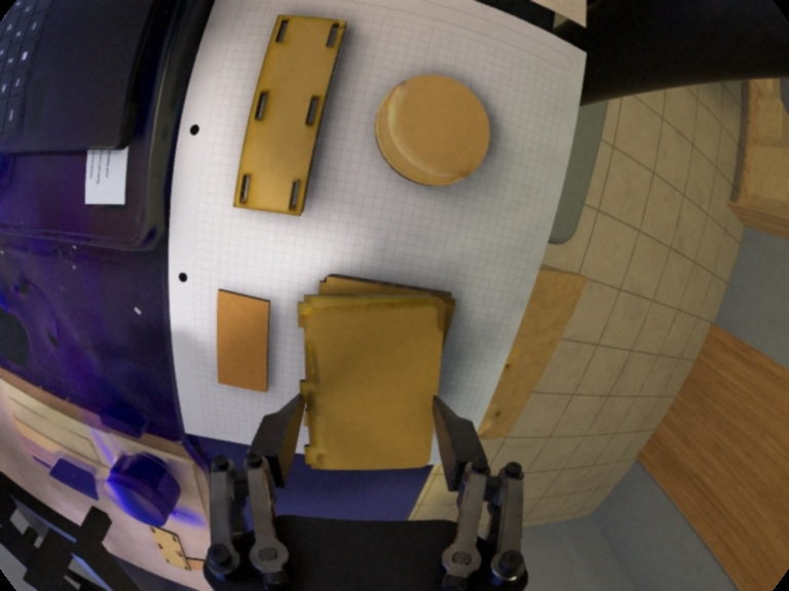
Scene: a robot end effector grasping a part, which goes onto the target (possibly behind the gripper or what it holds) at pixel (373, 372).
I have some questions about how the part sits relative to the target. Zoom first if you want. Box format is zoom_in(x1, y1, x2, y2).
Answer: zoom_in(260, 220, 540, 500)
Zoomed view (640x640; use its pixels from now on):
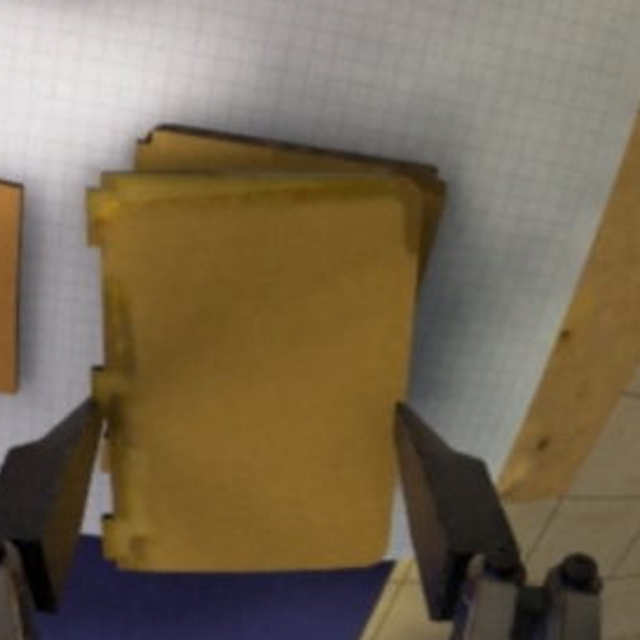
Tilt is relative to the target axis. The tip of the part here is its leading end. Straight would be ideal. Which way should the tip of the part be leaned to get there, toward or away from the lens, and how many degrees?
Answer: Toward the lens, 11°
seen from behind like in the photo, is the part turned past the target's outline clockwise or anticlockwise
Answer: anticlockwise
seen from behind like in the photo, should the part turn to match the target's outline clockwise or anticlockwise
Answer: clockwise
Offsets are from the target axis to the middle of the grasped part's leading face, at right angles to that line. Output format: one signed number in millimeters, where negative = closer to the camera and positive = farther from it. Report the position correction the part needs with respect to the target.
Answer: -3.2
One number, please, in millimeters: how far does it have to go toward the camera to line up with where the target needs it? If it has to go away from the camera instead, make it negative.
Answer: +3.2 mm
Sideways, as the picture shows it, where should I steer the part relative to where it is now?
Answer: Further right
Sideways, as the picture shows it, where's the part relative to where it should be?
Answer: Too far left
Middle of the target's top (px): (258, 348)
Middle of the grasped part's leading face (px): (249, 392)
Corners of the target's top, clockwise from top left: (137, 125), (454, 178), (351, 507), (98, 481)
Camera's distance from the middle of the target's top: 18.9 cm
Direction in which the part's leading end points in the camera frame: [-0.10, -0.16, 0.98]
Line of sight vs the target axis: 33°
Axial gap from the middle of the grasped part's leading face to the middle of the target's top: 13.6 mm
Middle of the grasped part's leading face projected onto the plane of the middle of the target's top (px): (247, 360)
